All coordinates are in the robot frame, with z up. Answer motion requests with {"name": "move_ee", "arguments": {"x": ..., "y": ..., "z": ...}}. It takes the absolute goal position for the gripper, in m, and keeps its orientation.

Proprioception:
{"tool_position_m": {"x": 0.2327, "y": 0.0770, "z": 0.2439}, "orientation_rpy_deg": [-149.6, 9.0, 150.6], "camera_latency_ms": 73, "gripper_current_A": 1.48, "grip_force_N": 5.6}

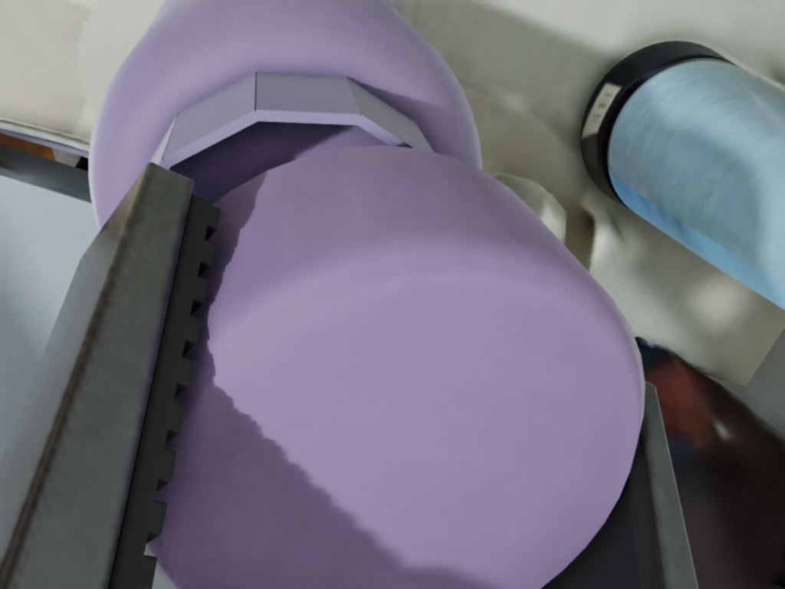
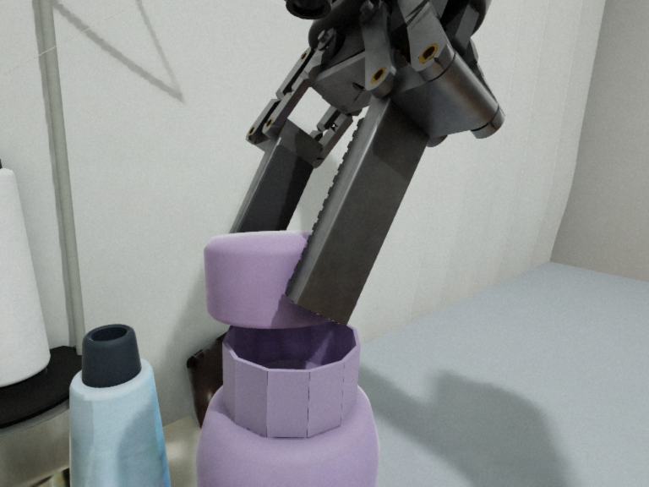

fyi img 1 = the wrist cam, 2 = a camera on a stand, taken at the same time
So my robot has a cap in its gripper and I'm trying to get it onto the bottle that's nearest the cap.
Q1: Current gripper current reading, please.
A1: 1.48 A
